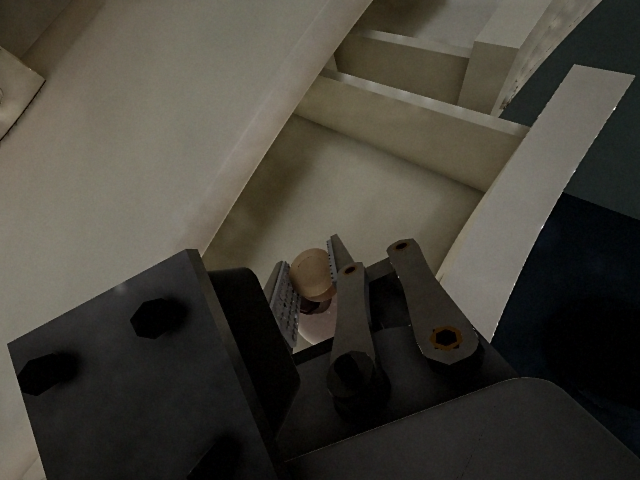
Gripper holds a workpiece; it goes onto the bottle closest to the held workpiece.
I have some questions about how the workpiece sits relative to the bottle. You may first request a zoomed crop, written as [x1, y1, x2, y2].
[260, 220, 400, 360]
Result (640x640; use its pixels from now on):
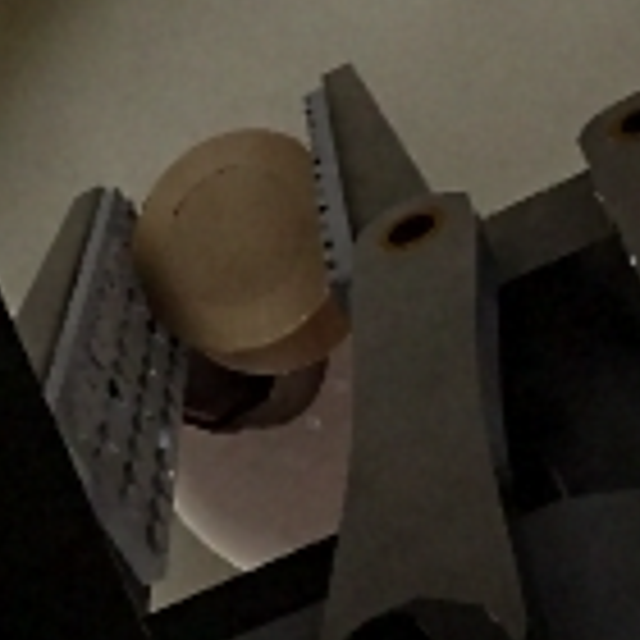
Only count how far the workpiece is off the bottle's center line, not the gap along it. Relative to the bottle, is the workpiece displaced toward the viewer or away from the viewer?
Toward the viewer
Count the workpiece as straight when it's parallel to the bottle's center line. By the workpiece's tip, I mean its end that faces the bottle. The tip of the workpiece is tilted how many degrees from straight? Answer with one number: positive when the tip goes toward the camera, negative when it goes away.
+5°
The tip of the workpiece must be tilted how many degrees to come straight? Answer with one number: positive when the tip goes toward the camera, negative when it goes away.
-5°
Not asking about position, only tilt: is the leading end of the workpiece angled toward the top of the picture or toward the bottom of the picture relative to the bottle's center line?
down
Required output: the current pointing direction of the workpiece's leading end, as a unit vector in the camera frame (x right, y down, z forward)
[0.33, 0.41, 0.85]
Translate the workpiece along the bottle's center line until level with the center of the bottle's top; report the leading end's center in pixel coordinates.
[290, 275]
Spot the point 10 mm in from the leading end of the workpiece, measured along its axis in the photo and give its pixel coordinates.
[248, 245]
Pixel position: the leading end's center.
[274, 267]
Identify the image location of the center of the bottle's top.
[205, 345]
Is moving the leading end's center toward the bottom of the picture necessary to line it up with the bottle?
yes
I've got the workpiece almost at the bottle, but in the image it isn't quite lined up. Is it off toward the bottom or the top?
top
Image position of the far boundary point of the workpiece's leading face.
[184, 237]
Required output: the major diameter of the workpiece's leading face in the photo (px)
217
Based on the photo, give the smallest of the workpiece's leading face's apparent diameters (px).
194
